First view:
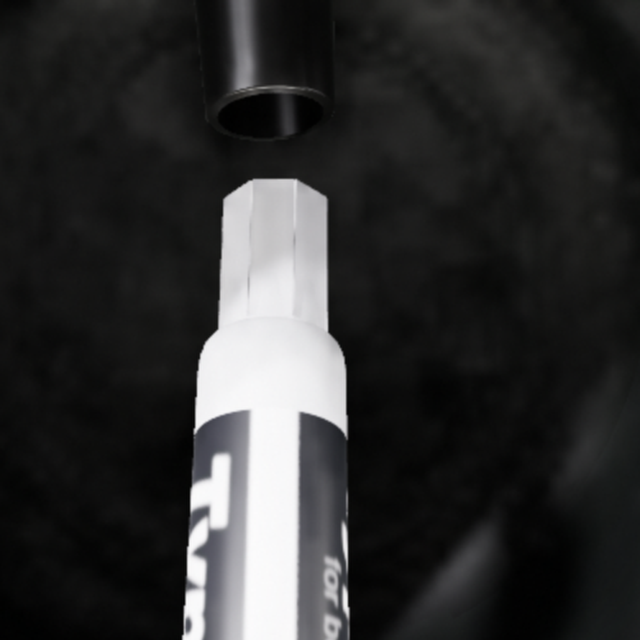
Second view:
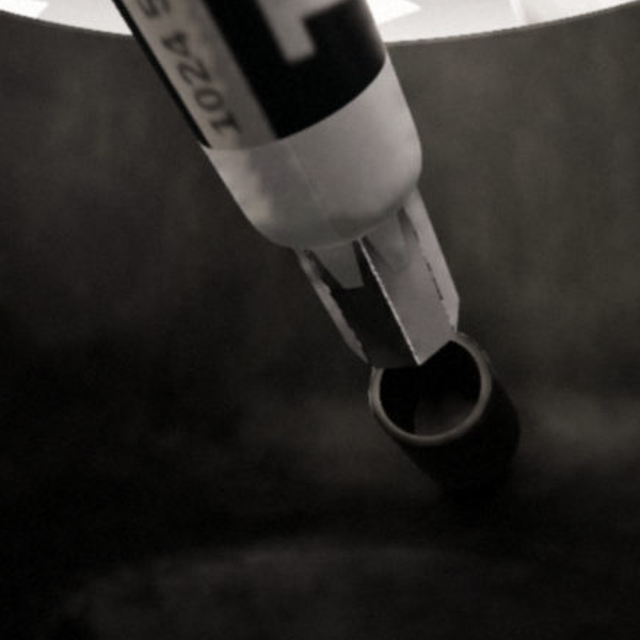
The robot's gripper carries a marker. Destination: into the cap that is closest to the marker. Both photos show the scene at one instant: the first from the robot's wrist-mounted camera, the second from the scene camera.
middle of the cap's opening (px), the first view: [270, 115]
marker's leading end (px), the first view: [276, 210]
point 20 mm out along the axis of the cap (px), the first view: [279, 274]
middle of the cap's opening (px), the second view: [429, 385]
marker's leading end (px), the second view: [403, 322]
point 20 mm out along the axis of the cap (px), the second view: [383, 323]
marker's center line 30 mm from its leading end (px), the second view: [290, 89]
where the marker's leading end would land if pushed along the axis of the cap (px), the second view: [430, 362]
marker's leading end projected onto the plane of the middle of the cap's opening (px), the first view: [269, 105]
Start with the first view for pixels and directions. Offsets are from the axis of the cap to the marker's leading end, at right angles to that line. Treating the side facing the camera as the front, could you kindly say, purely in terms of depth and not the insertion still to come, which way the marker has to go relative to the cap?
Toward the back
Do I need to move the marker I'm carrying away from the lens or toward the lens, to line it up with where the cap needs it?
I need to move it away from the lens.
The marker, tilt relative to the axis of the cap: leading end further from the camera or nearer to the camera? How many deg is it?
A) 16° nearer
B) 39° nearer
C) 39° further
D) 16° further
D
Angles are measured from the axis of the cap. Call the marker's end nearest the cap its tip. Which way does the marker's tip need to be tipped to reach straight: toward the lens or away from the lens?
Toward the lens, by 16°.
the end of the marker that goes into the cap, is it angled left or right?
right
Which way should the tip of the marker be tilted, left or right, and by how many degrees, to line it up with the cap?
Left, 4 degrees
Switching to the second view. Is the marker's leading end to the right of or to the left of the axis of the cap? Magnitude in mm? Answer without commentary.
right, 0.3 mm
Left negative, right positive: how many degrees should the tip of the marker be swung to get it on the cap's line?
-2°
